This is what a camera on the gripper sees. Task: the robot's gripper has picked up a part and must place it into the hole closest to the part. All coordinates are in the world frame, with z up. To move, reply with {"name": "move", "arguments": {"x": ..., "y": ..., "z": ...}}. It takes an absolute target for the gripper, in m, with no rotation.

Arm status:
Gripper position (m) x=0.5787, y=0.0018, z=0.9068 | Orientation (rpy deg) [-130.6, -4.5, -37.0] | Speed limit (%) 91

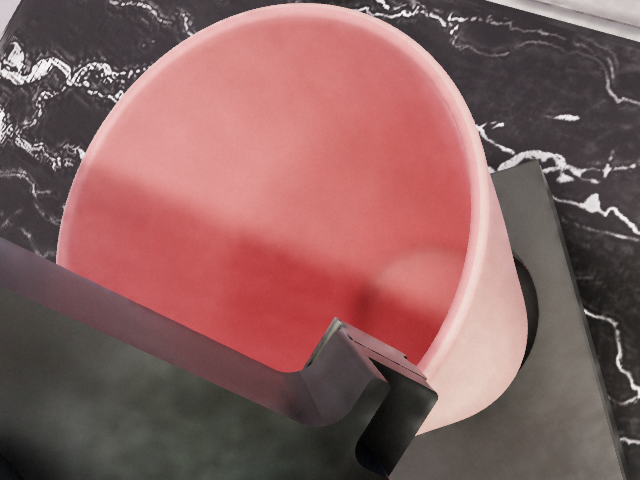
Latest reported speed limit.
91%
